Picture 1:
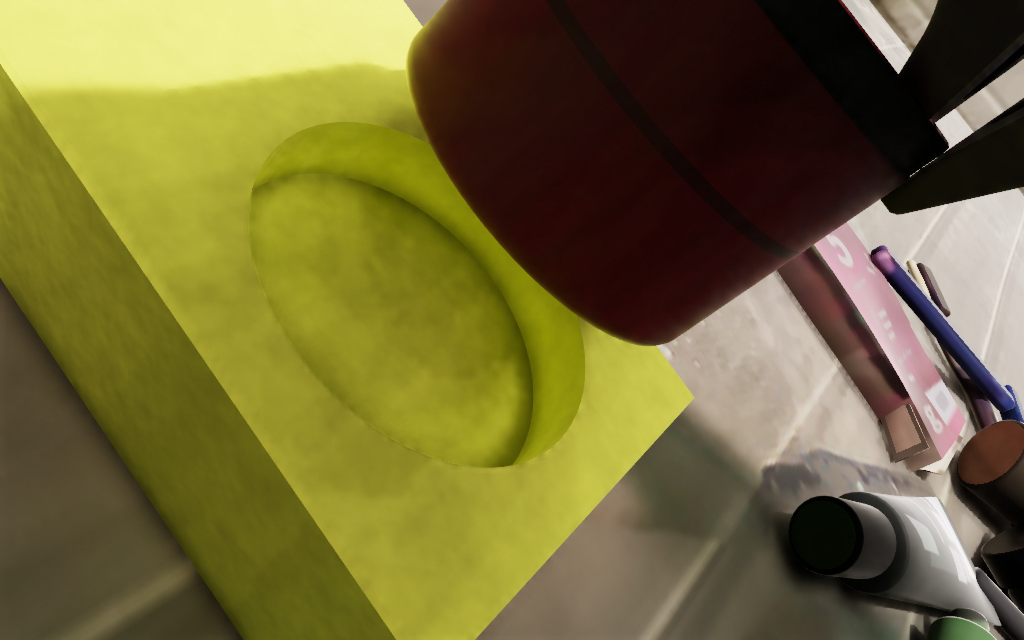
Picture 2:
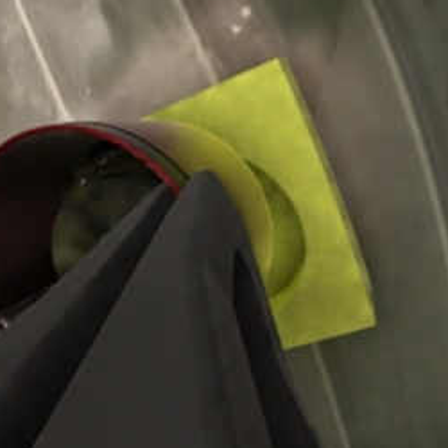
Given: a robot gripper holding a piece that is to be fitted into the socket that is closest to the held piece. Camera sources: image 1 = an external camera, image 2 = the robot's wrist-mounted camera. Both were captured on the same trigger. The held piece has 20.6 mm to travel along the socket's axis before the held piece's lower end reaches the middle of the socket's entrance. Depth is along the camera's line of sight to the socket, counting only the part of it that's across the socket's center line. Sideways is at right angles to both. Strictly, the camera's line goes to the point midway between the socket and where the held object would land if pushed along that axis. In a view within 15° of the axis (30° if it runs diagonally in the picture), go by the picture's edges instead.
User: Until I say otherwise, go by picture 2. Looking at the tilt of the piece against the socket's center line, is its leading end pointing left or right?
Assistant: right

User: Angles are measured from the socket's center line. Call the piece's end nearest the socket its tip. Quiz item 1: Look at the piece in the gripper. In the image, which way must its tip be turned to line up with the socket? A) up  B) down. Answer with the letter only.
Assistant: A

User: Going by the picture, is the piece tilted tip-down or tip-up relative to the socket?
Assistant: tip-down

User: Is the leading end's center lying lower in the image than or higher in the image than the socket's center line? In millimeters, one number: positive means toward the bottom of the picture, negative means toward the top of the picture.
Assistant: -12
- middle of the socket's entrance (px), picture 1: [437, 281]
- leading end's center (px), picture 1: [552, 186]
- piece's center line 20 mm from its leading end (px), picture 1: [642, 108]
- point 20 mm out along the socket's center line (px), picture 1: [510, 214]
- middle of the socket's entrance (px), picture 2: [204, 248]
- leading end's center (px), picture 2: [162, 233]
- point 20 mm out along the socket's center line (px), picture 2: [187, 274]
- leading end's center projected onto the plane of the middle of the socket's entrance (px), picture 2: [182, 210]
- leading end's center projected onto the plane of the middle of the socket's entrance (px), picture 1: [479, 252]
